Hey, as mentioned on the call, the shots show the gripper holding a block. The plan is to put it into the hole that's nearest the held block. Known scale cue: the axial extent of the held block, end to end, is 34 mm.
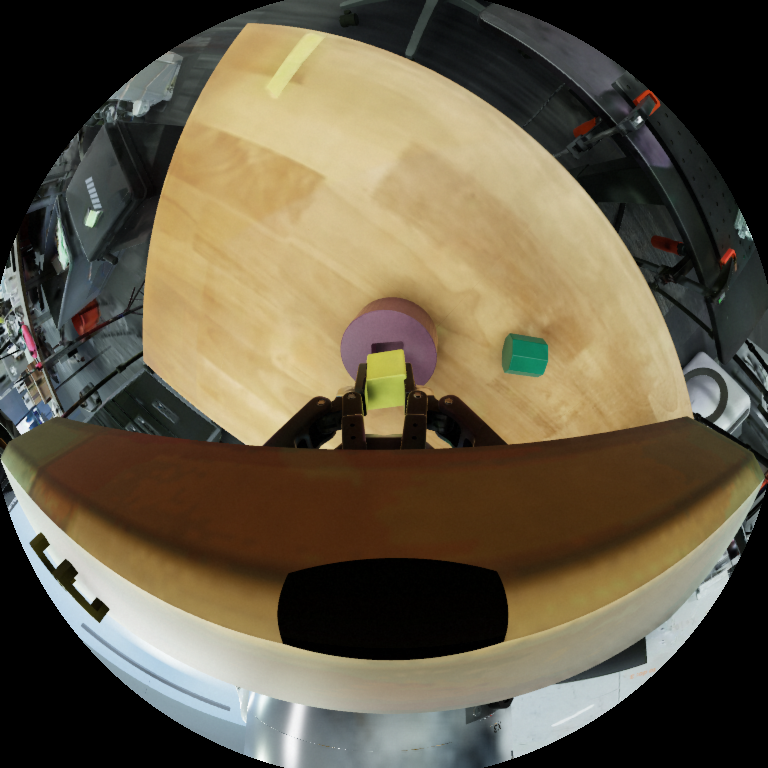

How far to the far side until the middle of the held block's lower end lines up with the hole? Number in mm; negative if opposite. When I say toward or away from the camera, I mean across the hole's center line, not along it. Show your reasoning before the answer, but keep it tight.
Leading end at (385, 366), hole at (387, 356)
Gap along the axis ≈ 34.8 mm
Pushed straight in, it lands at (392, 347)
Its miss has a component of 11.0 px to the near side
Scale that way ≈ 0.94 px/mm
Offset = 11.0 / 0.94 = 11.7 mm
Answer: +11.7
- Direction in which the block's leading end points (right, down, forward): [0.01, -0.60, 0.80]
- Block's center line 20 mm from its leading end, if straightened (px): (380, 380)
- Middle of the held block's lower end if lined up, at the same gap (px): (379, 377)
